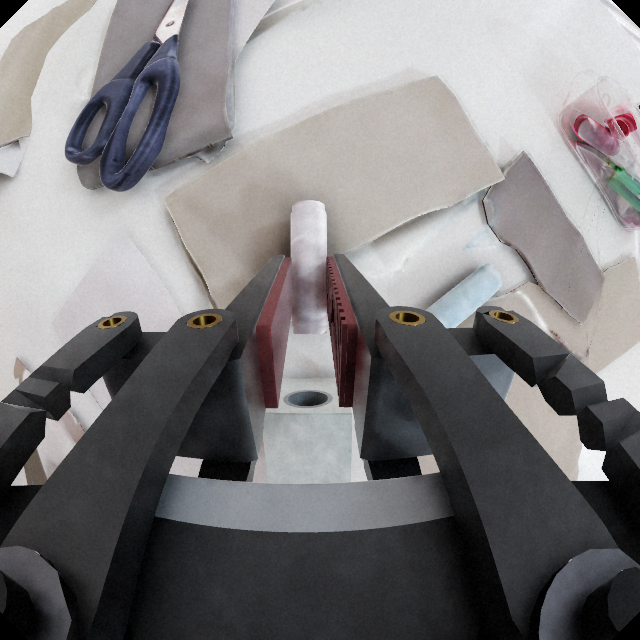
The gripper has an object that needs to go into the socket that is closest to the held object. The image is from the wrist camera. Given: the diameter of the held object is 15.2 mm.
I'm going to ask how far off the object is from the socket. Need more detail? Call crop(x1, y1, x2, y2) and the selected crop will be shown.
crop(130, 160, 410, 440)
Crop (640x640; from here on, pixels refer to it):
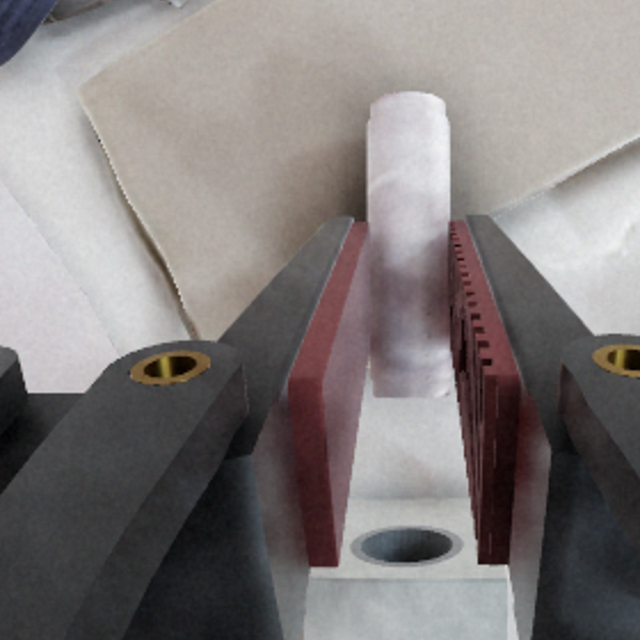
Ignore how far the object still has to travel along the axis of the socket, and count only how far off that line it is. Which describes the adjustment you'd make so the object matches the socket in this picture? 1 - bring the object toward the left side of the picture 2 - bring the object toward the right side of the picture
1
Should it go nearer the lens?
Yes
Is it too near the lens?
No
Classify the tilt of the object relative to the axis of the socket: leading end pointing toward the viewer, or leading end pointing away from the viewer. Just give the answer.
toward
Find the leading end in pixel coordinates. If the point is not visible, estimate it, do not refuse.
(411, 396)
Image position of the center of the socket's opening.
(406, 544)
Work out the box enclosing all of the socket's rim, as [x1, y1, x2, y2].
[360, 528, 452, 562]
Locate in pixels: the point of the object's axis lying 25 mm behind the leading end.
(409, 258)
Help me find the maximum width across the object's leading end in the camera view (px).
77
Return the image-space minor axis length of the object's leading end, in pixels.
6
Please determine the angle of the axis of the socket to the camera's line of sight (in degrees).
68
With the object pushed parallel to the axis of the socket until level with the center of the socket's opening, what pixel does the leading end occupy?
(415, 534)
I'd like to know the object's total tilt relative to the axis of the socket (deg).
5
